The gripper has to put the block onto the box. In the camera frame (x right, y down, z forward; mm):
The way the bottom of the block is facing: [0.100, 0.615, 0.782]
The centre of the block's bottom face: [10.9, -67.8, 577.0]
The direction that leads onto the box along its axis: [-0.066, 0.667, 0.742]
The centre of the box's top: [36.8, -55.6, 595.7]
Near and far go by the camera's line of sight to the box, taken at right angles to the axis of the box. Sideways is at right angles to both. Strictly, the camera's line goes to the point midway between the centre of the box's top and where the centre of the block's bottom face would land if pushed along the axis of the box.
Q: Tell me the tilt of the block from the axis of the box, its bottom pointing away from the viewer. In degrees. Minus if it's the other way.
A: 5
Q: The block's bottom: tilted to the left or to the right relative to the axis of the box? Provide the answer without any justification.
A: Right
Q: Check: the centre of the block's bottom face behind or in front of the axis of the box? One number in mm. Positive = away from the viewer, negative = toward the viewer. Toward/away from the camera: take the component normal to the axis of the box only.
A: -7
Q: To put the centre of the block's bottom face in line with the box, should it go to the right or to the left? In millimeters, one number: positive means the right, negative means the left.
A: 27
